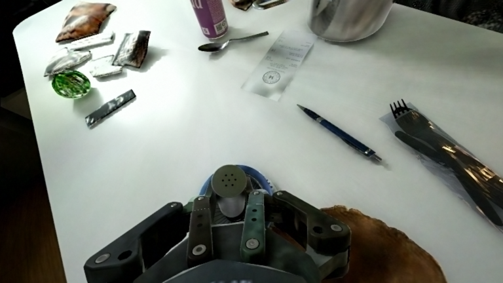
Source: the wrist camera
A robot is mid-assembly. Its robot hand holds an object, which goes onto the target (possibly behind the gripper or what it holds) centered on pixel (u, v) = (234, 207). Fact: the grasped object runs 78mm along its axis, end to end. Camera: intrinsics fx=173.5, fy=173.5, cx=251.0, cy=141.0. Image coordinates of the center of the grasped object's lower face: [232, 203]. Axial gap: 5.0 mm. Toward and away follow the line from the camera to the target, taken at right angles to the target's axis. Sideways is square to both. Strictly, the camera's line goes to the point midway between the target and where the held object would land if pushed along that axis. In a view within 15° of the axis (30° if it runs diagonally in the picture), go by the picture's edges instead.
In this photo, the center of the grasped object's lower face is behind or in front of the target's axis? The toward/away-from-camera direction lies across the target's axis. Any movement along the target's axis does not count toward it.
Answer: behind

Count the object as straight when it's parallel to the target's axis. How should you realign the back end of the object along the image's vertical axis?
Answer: Tilt it down

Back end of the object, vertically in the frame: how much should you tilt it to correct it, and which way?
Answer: 12°, down

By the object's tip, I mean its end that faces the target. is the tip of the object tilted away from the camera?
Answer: yes

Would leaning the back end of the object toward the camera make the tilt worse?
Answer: Yes

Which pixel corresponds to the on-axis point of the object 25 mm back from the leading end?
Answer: [231, 198]

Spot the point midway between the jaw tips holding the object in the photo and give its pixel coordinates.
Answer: [230, 187]

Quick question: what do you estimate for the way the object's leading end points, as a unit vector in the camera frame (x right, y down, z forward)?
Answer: [-0.06, 0.57, 0.82]

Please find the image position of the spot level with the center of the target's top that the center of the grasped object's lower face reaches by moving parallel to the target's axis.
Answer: [233, 204]
